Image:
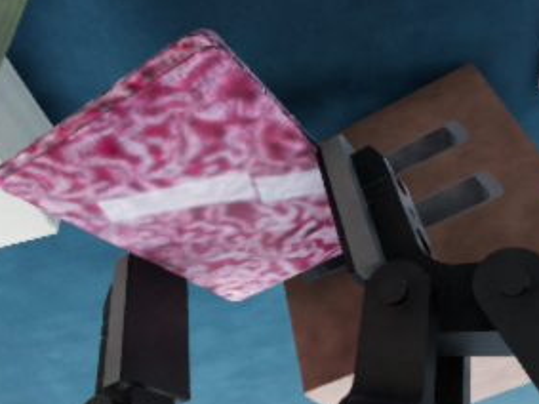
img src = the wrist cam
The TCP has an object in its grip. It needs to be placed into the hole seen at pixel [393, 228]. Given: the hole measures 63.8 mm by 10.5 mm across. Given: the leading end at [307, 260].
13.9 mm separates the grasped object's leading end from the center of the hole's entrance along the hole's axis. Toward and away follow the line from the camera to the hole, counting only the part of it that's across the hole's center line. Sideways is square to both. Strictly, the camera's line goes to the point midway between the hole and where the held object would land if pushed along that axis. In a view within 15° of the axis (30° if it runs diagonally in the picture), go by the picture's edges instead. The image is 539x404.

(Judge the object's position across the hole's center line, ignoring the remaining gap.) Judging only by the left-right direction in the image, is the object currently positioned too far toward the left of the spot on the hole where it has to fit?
Yes
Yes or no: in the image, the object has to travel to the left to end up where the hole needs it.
No
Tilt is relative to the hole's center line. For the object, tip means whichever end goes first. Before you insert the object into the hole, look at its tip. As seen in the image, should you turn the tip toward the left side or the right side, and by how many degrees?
The left side, 5 degrees
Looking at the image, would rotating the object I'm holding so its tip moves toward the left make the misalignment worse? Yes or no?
No
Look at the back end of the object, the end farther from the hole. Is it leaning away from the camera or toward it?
Toward it
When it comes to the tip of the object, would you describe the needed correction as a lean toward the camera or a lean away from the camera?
Toward
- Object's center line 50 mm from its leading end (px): [210, 193]
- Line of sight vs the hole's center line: 36 degrees
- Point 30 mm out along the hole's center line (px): [359, 178]
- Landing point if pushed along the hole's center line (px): [326, 278]
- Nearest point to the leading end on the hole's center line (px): [378, 206]
